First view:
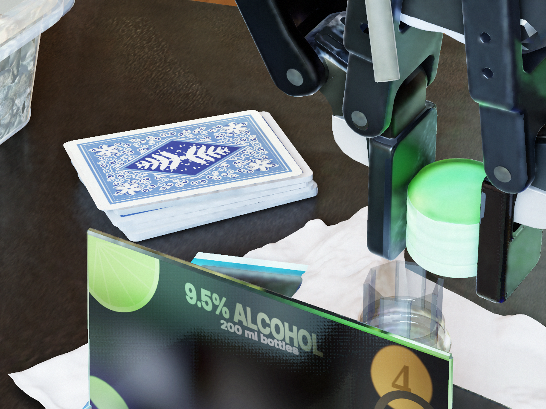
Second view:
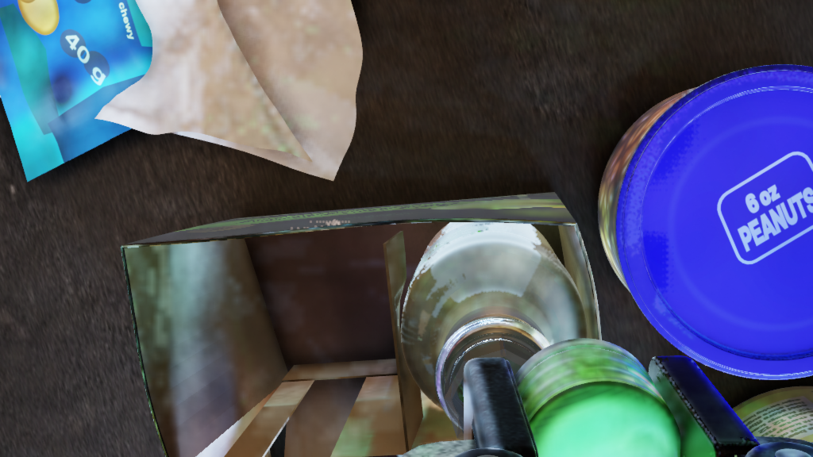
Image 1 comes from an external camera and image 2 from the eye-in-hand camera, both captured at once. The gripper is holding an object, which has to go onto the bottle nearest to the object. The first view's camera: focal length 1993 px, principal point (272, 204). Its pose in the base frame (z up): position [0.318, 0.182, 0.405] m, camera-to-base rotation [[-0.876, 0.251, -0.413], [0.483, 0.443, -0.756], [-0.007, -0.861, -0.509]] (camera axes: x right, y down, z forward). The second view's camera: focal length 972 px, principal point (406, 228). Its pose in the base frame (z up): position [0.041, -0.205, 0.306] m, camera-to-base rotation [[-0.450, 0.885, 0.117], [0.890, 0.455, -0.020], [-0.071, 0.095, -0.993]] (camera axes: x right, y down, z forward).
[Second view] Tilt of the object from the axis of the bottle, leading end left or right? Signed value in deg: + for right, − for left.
-2
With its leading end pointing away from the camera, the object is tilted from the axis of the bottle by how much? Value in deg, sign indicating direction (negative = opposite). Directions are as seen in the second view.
-10
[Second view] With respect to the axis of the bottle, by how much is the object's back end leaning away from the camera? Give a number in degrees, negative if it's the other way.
+10
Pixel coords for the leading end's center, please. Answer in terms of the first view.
(457, 243)
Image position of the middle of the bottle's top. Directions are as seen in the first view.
(403, 281)
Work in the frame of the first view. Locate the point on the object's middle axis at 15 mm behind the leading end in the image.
(459, 198)
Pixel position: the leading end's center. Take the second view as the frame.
(579, 408)
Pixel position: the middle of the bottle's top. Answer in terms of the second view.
(499, 403)
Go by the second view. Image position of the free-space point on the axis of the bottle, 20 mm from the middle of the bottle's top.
(502, 436)
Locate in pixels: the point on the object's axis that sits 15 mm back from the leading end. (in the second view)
(597, 450)
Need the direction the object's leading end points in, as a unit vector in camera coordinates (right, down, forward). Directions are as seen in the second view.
[-0.01, -0.26, 0.97]
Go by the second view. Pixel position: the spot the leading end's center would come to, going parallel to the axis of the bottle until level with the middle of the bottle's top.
(571, 386)
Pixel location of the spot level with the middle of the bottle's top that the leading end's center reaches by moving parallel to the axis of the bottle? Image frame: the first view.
(455, 290)
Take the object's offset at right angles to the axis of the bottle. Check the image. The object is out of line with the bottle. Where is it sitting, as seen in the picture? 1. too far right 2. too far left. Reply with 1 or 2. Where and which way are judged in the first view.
1
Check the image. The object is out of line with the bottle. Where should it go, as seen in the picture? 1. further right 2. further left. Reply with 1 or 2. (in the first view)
2
